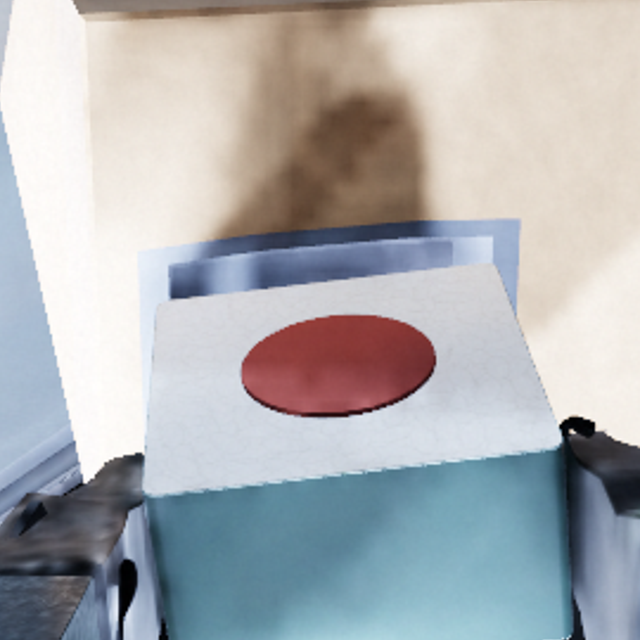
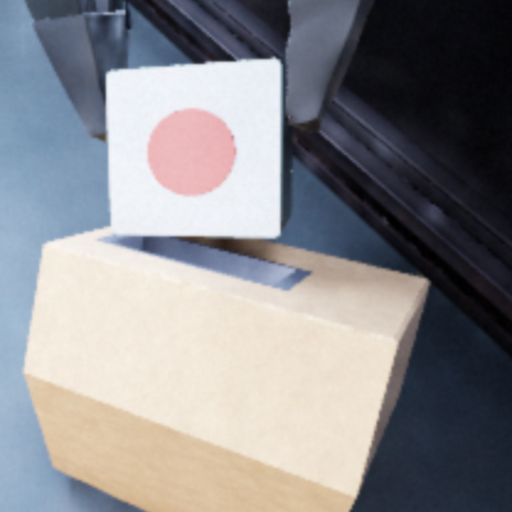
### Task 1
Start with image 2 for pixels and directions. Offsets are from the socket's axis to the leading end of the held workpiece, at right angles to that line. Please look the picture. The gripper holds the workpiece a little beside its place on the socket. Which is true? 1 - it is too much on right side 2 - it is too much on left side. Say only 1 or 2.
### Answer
2
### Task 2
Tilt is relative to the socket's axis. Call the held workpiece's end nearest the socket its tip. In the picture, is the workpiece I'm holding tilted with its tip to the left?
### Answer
No
